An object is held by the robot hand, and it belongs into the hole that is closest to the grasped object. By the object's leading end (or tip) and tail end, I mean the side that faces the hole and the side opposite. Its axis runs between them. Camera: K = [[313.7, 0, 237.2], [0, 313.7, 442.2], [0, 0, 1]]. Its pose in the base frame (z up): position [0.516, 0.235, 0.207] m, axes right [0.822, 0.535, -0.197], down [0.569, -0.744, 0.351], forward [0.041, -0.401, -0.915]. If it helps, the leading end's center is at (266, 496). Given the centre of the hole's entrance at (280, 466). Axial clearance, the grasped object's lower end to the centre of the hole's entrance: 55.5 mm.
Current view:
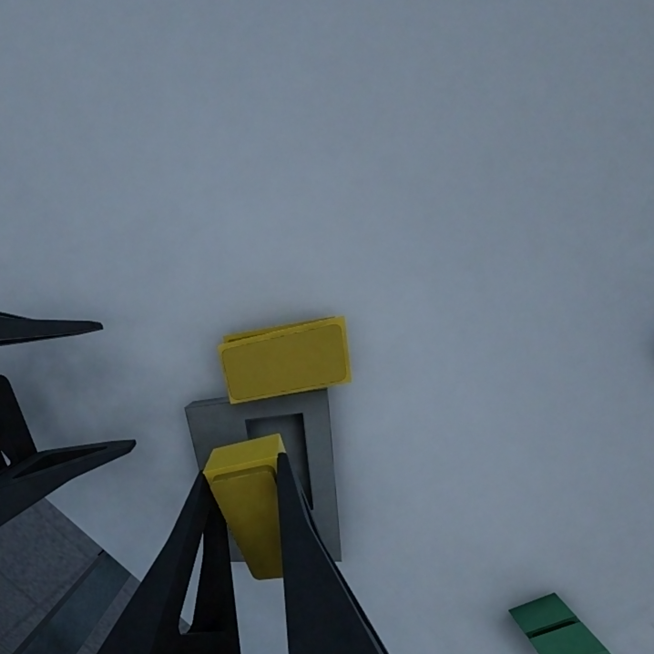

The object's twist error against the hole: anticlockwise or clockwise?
The twist error is anticlockwise.

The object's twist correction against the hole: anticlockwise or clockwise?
The twist correction is clockwise.

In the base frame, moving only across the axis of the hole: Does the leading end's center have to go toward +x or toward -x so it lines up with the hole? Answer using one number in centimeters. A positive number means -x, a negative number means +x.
-0.7

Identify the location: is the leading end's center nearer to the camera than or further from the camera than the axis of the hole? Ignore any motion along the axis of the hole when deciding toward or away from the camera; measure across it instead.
nearer

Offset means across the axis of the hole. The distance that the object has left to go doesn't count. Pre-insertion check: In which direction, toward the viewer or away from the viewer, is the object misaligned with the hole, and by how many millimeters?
Toward the viewer, 9 mm

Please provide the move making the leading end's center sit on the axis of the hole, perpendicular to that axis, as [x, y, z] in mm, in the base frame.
[7.5, -6.0, 0.0]

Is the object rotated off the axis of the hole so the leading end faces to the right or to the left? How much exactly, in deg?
left, 3°

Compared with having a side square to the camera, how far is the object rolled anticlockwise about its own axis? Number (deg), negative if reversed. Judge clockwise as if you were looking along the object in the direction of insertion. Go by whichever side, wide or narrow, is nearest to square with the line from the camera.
23

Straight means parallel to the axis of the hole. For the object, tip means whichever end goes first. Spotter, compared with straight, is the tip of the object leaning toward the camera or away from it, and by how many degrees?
Toward the camera, 8°

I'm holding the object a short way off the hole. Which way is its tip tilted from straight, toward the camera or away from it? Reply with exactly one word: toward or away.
toward

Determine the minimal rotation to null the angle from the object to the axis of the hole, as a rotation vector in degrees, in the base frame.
[-6, -6, 0]

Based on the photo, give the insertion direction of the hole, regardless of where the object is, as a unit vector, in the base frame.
[0.00, 0.00, -1.00]

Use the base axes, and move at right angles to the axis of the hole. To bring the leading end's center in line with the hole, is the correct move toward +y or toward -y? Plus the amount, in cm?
-y, 0.6 cm
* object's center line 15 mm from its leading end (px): (263, 517)
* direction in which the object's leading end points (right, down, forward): [0.16, -0.49, 0.86]
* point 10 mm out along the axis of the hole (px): (279, 472)
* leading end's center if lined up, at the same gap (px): (272, 513)
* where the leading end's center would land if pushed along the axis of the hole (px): (276, 453)
